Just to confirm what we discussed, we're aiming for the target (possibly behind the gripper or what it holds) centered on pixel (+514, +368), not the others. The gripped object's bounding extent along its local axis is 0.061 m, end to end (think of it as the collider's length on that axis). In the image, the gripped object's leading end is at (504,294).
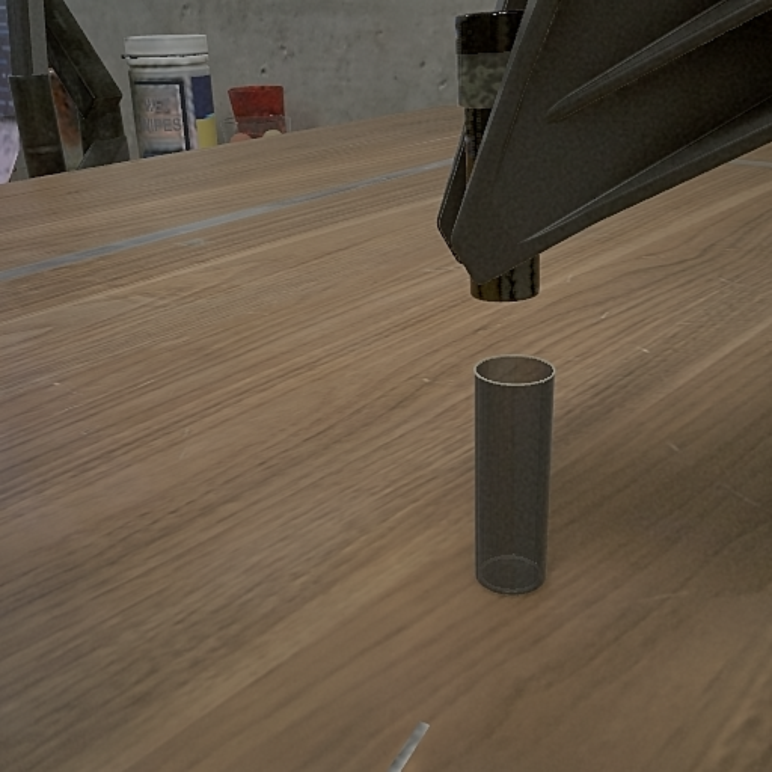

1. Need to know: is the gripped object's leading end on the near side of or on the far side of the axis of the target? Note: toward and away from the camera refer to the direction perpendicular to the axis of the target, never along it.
far side
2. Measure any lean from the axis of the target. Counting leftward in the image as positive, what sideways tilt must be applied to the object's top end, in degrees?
-2°
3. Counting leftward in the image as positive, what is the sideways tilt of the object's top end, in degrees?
2°
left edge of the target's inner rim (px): (475,368)
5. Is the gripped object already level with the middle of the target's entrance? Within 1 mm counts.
no
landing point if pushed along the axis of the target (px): (503,363)
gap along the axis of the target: 17 mm
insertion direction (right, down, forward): [0.03, 0.92, 0.38]
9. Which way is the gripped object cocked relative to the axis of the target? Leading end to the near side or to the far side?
near side
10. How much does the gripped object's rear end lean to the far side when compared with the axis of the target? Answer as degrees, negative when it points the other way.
+3
